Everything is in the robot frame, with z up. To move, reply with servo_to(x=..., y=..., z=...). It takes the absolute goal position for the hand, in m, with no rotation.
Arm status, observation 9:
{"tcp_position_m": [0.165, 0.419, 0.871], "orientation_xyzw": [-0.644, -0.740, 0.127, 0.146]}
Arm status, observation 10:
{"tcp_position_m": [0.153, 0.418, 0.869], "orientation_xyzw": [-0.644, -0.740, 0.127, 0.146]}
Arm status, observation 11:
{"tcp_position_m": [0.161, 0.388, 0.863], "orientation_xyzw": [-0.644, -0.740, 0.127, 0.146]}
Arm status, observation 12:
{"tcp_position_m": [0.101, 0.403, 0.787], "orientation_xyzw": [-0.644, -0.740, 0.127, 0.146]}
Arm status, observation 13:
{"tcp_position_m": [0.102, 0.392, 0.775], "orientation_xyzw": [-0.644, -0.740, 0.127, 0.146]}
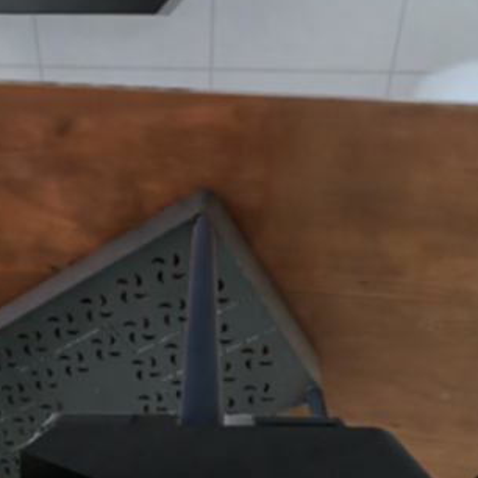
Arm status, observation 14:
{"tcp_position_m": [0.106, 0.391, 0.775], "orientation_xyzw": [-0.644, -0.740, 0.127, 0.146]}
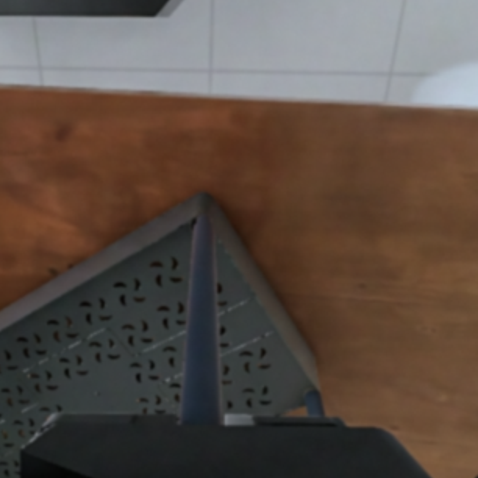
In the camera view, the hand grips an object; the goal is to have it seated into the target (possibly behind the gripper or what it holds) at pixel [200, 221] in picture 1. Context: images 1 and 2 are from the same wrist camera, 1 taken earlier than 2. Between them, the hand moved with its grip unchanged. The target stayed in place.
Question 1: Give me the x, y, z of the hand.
[0.106, 0.391, 0.775]
